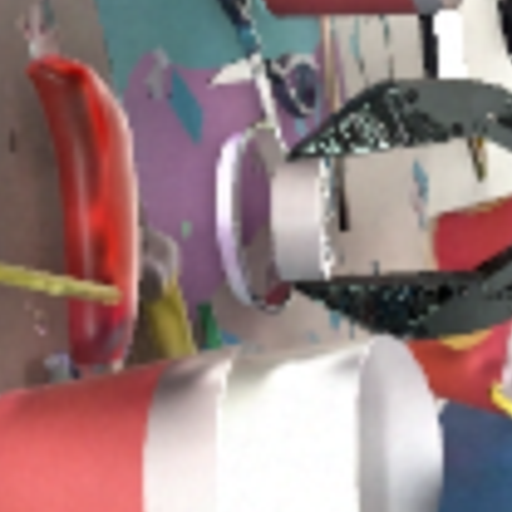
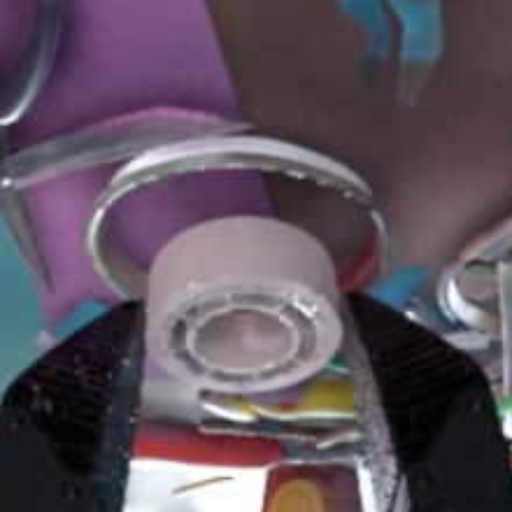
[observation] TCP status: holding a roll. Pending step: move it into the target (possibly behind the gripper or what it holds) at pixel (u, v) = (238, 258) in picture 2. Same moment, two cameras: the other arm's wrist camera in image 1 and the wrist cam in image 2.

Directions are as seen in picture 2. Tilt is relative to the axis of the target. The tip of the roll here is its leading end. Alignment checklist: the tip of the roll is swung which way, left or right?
left
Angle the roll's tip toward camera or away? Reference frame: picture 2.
toward
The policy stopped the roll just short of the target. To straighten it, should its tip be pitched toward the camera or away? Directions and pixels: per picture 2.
Its tip should be pitched toward the camera.
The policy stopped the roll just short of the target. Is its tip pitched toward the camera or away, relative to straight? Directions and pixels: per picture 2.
Its tip is pitched away from the camera.
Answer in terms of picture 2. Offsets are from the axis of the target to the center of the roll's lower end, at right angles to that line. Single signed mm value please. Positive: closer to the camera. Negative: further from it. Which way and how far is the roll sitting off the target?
-3.9
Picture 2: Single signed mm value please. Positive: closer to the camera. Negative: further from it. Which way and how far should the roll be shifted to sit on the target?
3.9
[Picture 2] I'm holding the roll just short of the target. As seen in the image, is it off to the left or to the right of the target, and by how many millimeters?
To the right, 1.4 mm
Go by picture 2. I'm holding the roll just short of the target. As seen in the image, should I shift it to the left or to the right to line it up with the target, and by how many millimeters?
To the left, 1.4 mm
